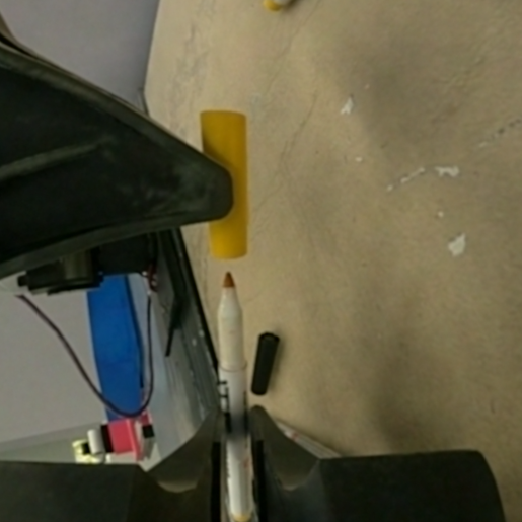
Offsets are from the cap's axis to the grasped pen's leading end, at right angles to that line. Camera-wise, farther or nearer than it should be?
Nearer

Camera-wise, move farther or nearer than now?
Farther

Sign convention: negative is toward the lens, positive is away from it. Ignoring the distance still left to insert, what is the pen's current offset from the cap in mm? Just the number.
-2.3
